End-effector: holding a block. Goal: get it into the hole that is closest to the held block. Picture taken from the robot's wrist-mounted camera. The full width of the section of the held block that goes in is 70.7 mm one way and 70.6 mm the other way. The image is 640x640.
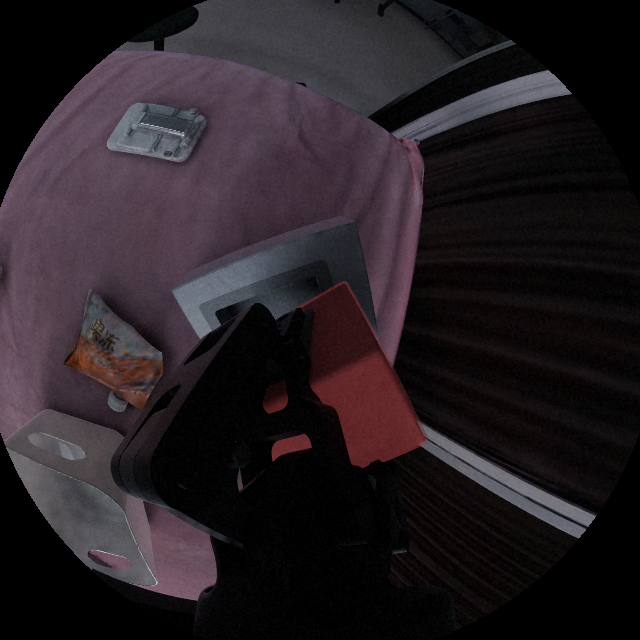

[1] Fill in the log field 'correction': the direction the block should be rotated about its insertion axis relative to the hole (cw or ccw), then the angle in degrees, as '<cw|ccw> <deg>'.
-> cw 14
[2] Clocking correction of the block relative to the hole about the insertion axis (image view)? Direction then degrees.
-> CW 14 deg
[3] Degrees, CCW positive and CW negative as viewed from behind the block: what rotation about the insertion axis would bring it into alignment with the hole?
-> -14°
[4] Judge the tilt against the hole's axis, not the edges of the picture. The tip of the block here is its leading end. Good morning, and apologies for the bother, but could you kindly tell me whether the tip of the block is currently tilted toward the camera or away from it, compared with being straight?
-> Away
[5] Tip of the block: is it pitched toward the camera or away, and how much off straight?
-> Away, 4°
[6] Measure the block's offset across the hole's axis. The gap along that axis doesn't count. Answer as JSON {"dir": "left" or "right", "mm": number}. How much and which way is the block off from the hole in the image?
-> {"dir": "right", "mm": 26.3}
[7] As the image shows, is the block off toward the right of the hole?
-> Yes
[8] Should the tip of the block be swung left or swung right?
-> It should be swung left.
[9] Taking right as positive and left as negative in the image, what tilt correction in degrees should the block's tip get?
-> -5°
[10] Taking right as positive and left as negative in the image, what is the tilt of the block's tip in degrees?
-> 5°
